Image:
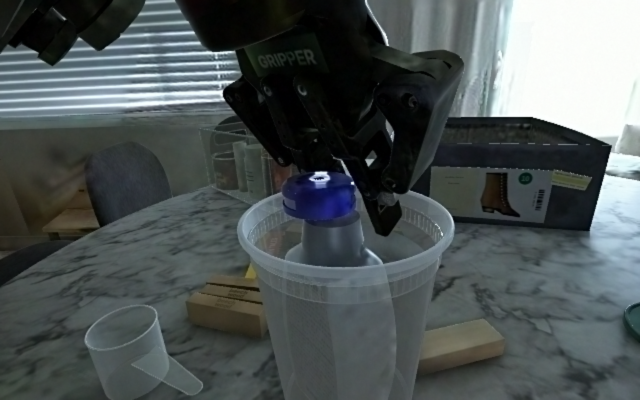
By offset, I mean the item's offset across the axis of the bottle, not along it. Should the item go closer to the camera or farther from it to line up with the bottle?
Closer

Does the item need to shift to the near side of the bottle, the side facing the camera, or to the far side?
near

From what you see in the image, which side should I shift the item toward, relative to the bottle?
The right

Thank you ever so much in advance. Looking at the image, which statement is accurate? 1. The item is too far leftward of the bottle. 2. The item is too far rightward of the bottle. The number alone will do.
1

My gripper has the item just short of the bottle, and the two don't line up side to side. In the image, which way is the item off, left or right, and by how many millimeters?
Left, 6.3 mm
